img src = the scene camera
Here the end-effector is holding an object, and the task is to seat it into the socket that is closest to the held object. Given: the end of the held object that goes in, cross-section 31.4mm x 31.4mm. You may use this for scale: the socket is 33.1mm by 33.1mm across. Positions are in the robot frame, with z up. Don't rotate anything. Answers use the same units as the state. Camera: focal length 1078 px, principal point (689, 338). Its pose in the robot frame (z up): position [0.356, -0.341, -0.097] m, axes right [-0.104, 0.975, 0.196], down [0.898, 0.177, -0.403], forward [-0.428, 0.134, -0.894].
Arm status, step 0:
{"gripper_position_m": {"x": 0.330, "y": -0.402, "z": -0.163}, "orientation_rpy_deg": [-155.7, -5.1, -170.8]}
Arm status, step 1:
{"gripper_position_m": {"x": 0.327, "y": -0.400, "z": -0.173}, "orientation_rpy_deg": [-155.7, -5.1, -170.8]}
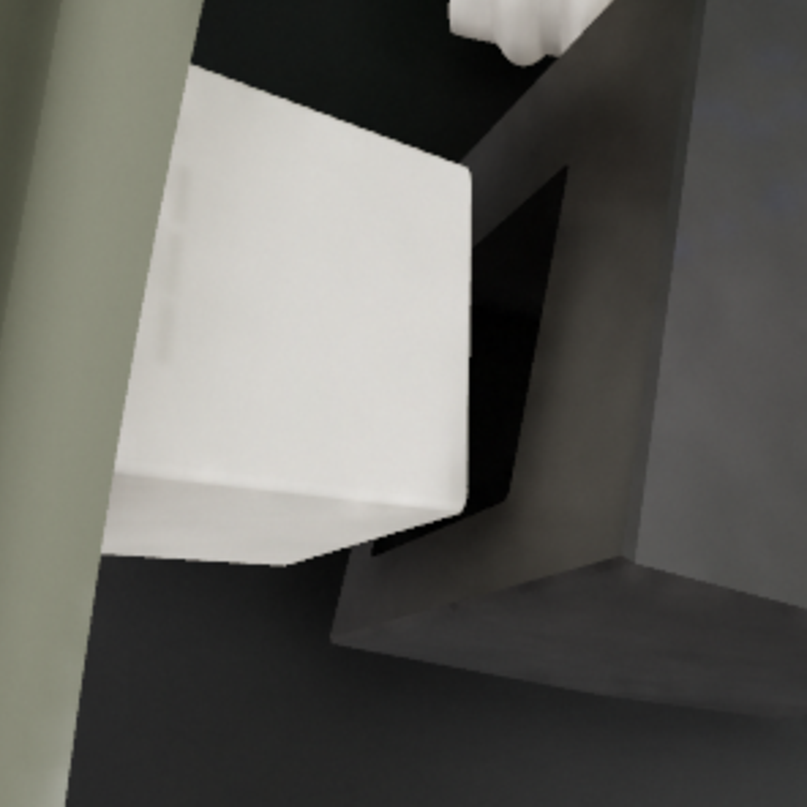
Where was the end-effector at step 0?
{"x": 0.330, "y": -0.402, "z": -0.163}

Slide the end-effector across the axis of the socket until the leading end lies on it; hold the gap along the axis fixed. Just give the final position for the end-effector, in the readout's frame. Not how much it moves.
{"x": 0.324, "y": -0.400, "z": -0.173}

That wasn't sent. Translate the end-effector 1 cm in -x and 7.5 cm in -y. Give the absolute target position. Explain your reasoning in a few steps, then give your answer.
Now at {"x": 0.327, "y": -0.400, "z": -0.173}
Move by {"x": -0.010, "y": -0.075, "z": 0.000}
x: 0.327 - 0.010 = 0.317
y: -0.400 - 0.075 = -0.475
z: -0.173 + 0.000 = -0.173
Final answer: {"x": 0.317, "y": -0.475, "z": -0.173}
